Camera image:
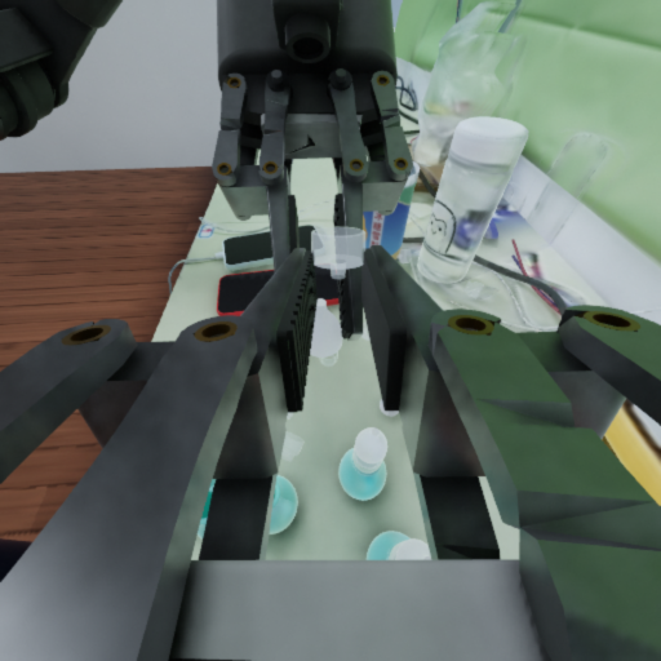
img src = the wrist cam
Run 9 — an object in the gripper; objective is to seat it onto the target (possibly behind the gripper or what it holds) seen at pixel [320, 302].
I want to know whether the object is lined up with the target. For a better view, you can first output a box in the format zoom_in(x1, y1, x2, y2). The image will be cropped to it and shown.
zoom_in(260, 210, 390, 340)
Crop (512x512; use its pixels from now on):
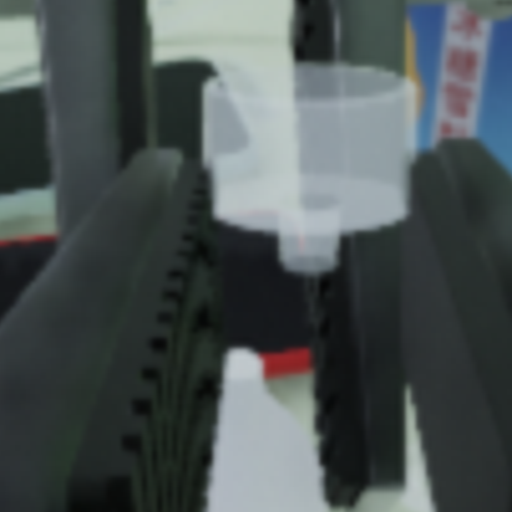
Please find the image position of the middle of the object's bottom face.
x=309, y=264
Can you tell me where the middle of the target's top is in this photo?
x=240, y=364
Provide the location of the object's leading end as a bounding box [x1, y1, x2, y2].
[281, 255, 336, 273]
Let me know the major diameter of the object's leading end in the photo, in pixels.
55 px
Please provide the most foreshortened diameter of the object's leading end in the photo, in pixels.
18 px
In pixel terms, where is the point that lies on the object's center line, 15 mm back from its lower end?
x=310, y=104
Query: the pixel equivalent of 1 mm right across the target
9.5
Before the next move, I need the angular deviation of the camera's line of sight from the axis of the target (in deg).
45°
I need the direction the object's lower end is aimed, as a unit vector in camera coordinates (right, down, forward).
[0.00, 0.87, 0.49]
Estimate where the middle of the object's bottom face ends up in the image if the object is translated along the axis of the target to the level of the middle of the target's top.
x=306, y=355
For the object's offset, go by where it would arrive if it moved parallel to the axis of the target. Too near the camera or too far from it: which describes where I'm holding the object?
Too far from it.
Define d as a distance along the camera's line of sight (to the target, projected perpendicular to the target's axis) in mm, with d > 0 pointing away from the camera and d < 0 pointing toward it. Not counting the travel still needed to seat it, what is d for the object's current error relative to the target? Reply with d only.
1.3
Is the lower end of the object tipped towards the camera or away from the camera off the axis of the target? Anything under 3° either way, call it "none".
towards
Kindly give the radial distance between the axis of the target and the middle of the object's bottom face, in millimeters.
7.1 mm
